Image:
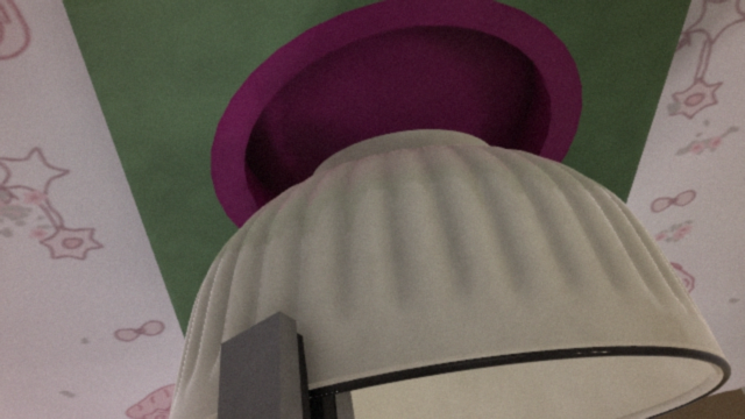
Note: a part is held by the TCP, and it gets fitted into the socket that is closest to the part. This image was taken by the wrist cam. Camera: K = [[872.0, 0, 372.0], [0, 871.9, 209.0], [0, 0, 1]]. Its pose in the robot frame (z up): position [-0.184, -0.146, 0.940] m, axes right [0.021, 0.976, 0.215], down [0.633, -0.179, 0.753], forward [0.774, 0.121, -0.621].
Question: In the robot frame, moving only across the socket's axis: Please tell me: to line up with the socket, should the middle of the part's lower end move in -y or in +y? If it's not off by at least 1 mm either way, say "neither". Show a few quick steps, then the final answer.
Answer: Move right ≈ 1.5 mm, along [-0.21, 0.98, 0.00]
Move away from the camera ≈ -0.5 mm, along [0.98, 0.21, 0.00]
y: 1.5 × 0.98 + -0.5 × 0.21 = 1.4 mm
=> +y
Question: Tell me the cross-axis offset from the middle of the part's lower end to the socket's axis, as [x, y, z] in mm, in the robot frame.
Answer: [-0.8, 1.3, 0.0]
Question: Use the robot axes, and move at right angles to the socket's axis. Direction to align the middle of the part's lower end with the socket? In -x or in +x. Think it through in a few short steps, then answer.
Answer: Move right ≈ 1.5 mm, along [-0.21, 0.98, 0.00]
Move away from the camera ≈ -0.5 mm, along [0.98, 0.21, 0.00]
x: 1.5 × -0.21 + -0.5 × 0.98 = -0.8 mm
=> -x
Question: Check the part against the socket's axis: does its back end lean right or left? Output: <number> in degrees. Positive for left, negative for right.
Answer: +8
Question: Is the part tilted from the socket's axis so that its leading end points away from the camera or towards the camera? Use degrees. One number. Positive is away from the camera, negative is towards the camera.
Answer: -14
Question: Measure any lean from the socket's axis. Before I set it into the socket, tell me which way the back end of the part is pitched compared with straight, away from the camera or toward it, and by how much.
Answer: Away from the camera by 14°
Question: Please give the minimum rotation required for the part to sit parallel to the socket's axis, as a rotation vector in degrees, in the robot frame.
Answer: [-4, -16, 0]
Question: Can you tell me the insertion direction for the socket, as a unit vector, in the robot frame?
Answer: [0.00, 0.00, -1.00]
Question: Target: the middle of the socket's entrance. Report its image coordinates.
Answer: (401, 151)
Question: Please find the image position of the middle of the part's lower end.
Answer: (402, 175)
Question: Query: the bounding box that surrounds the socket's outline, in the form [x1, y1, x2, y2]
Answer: [244, 25, 551, 249]
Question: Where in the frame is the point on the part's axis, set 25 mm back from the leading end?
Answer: (418, 270)
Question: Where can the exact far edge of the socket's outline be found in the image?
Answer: (429, 238)
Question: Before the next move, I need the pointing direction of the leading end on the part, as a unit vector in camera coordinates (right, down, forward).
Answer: [-0.14, -0.91, 0.40]
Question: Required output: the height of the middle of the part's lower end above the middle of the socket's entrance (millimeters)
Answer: 7.3
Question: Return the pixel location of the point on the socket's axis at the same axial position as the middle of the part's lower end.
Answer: (408, 172)
